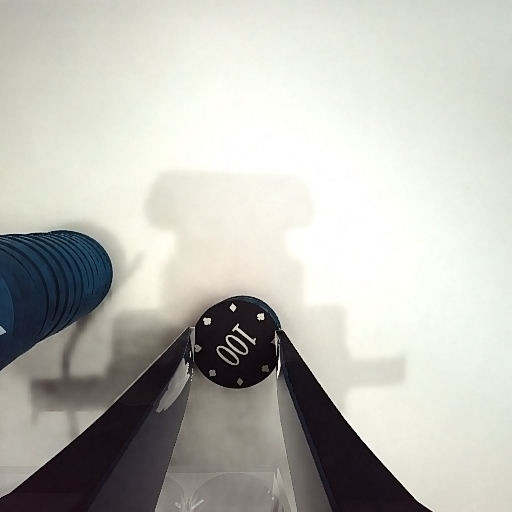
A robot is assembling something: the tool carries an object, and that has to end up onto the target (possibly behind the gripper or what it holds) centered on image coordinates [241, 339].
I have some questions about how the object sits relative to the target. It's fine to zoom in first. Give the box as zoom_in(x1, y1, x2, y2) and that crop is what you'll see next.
zoom_in(150, 250, 330, 430)
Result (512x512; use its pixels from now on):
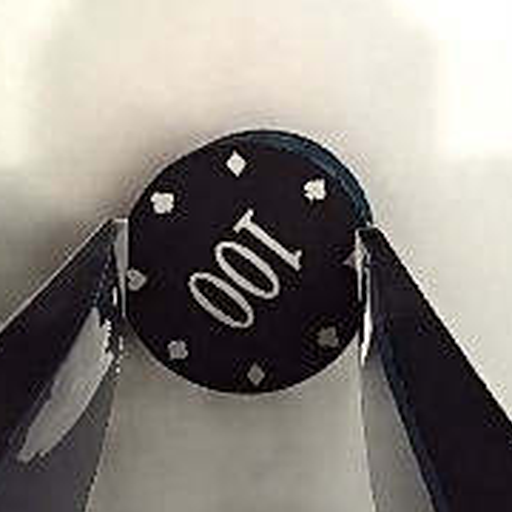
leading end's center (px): [247, 262]
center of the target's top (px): [260, 255]
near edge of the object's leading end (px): [224, 140]
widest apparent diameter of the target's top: 245 px
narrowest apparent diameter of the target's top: 230 px
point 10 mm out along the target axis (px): [265, 278]
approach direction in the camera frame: [-0.13, 0.01, 0.99]
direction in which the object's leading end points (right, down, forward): [0.00, -0.06, 1.00]
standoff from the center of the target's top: 5.7 mm
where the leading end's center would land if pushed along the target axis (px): [245, 250]
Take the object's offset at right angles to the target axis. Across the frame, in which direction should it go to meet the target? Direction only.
right
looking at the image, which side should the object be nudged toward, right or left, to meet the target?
right
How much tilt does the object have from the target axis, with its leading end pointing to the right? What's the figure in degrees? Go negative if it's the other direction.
+8
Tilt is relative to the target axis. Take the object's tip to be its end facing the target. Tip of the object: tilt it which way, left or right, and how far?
8° to the left
